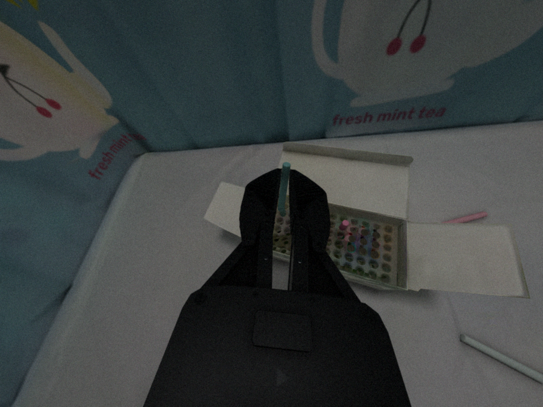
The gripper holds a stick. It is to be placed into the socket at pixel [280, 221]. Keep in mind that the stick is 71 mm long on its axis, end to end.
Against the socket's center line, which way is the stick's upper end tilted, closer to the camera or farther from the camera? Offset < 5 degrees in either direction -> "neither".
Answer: farther
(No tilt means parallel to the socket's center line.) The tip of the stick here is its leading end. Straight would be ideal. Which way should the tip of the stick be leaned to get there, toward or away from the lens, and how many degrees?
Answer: Away from the lens, 13°
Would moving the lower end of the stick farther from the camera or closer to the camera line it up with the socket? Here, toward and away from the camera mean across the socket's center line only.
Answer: closer
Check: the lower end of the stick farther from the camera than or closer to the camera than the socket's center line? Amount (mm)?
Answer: farther, 6.4 mm
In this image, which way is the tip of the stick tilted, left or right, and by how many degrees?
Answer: Left, 14 degrees
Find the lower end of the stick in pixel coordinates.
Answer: [280, 209]
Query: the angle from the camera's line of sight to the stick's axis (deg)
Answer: 40 degrees
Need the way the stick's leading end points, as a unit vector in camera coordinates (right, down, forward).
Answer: [-0.04, 0.66, 0.75]
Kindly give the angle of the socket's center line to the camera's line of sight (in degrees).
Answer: 21 degrees
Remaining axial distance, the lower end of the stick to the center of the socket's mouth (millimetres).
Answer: Can't tell exactly from this far: probably 6 to 32 mm. A closer look would settle it.
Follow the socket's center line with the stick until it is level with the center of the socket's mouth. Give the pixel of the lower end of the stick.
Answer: [282, 216]
